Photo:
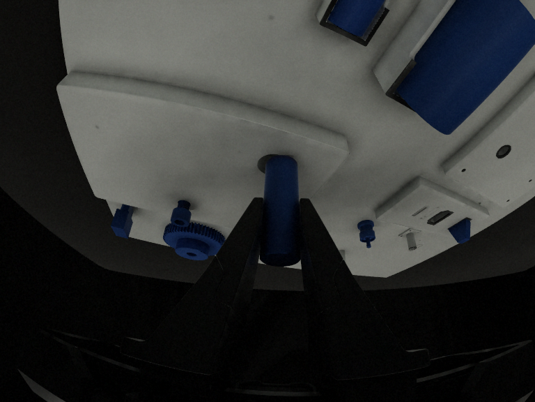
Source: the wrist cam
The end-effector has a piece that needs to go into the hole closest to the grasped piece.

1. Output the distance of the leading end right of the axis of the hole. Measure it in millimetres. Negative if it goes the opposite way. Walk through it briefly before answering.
Leading end at [281, 165], hole at [273, 165]
Gap along the axis ≈ 1.7 mm
Pushed straight in, it lands at [281, 162]
Its miss has a component of 7.9 px right
Scale that way ≈ 1.96 px/mm
Offset = 7.9 / 1.96 = 4.0 mm
Final answer: 4.0
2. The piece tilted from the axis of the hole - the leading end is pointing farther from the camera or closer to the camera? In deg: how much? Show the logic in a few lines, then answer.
If it were straight, the piece would be seen about 50° from end-on
It's seen about 48° from end-on
Its tail end leans 50 - 48 = 2° closer to the camera, so its leading end points farther from the camera
Final answer: Farther, 2 degrees
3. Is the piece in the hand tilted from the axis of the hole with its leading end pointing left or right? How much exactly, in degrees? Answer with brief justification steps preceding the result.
Leading end at [281, 165]
30 mm back along its center line: [281, 217]
If it were straight, that would be at [280, 218]
The difference has a component of 0.4 px right
At about 2.3 px/mm, that's 0.4 / 2.3 = 0.2 mm
Its tail end leans asin(0.2 / 30) = 0° that way
Final answer: 0 degrees
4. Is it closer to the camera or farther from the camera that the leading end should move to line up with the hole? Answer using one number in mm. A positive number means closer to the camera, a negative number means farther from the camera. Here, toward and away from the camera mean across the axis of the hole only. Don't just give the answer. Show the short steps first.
Leading end at [281, 165], hole at [273, 165]
Gap along the axis ≈ 1.7 mm
Pushed straight in, it lands at [281, 162]
Its miss has a component of 2.9 px closer to the camera
Scale that way ≈ 1.28 px/mm
Offset = 2.9 / 1.28 = 2.3 mm
Final answer: -2.3
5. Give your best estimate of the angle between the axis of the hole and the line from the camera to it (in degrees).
50 degrees
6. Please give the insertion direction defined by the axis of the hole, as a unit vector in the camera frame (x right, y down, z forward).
[0.05, -0.84, 0.53]
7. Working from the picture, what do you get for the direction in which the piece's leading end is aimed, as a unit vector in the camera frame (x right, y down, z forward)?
[0.04, -0.83, 0.55]
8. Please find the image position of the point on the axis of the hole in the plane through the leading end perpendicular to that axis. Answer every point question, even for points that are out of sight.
[273, 168]
